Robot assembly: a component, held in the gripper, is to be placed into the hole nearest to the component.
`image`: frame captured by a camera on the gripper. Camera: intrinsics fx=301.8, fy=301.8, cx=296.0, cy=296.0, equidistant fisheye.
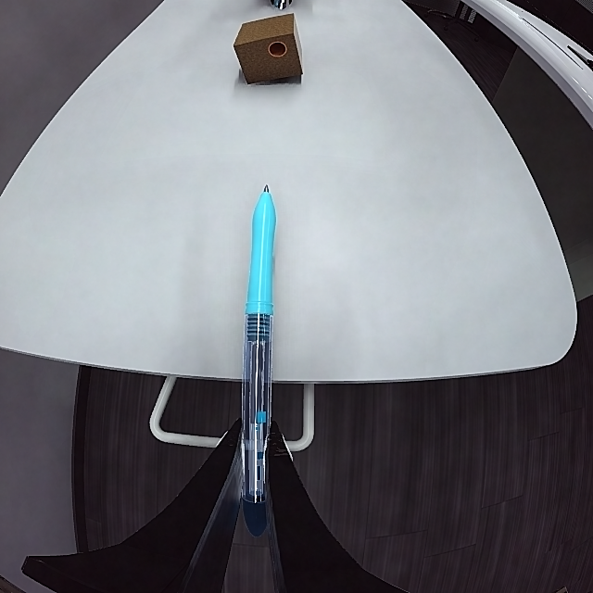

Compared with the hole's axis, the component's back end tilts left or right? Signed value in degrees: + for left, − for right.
+1

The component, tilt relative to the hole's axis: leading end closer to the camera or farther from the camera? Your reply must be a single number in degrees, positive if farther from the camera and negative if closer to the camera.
-8

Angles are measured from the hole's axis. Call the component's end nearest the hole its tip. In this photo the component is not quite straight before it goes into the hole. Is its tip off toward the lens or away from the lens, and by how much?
Toward the lens, 8°

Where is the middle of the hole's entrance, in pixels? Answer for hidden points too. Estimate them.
(277, 49)

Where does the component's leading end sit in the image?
(266, 184)

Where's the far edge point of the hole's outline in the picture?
(276, 55)

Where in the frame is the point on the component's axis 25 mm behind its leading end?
(262, 238)

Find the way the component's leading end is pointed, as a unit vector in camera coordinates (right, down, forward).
[0.02, -0.98, 0.21]

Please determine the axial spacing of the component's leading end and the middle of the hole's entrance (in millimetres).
142.8

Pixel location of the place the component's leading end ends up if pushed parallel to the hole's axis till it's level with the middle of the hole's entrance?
(278, 49)
